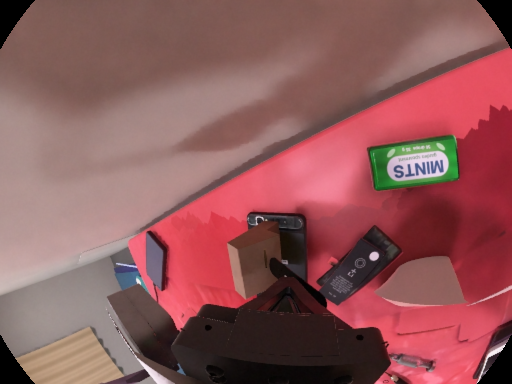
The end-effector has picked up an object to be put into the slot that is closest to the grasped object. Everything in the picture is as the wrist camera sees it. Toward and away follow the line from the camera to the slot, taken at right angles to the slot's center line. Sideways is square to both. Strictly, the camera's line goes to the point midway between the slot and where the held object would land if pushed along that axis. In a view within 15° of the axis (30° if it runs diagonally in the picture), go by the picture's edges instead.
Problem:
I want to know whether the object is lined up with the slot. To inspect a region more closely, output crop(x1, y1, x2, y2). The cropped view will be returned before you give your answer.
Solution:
crop(220, 220, 320, 320)
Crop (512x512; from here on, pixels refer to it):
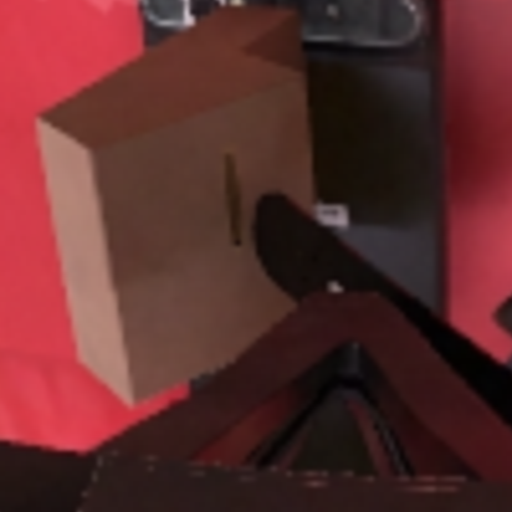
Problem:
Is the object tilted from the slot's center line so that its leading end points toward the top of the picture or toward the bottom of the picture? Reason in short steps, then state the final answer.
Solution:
Leading end at [255, 218]
20 mm back along its center line: [319, 272]
If it were straight, that would be at [328, 256]
The difference has a component of 18.8 px toward the bottom of the picture
At about 6.0 px/mm, that's 18.8 / 6.0 = 3.1 mm
Its rear end leans asin(3.1 / 20) = 9° that way, so its leading end points toward the top of the picture
So: up
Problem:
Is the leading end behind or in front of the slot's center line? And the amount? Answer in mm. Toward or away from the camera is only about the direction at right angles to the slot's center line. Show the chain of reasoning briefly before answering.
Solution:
Leading end at [255, 218], slot at [233, 200]
Gap along the axis ≈ 3.5 mm
Pushed straight in, it lands at [244, 212]
Its miss has a component of 14.8 px away from the viewer
Scale that way ≈ 4.07 px/mm
Offset = 14.8 / 4.07 = 3.6 mm
So: behind, 3.6 mm
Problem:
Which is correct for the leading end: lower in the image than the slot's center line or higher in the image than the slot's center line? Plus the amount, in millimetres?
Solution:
lower, 1.0 mm
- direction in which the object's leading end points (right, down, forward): [-0.47, -0.19, 0.86]
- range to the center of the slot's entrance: 18.9 cm
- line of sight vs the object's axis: 45 deg
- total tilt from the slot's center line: 9 deg
